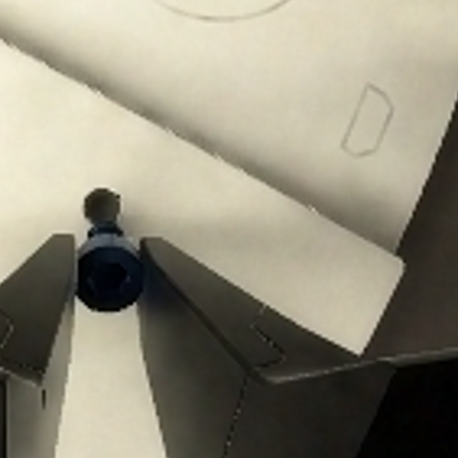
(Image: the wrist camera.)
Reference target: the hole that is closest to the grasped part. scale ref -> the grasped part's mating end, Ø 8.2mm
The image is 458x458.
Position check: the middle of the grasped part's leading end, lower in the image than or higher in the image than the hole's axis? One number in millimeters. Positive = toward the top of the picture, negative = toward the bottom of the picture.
-6.6
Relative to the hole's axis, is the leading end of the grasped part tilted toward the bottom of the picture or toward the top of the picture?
Up
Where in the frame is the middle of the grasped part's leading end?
[105, 238]
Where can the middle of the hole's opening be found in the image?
[102, 207]
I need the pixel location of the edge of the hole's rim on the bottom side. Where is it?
[102, 227]
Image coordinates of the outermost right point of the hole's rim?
[122, 207]
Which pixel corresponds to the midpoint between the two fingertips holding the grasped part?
[98, 262]
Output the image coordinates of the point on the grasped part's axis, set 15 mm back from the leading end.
[106, 258]
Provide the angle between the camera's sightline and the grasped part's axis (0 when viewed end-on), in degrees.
15
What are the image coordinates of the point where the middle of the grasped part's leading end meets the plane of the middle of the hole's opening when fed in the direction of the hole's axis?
[104, 236]
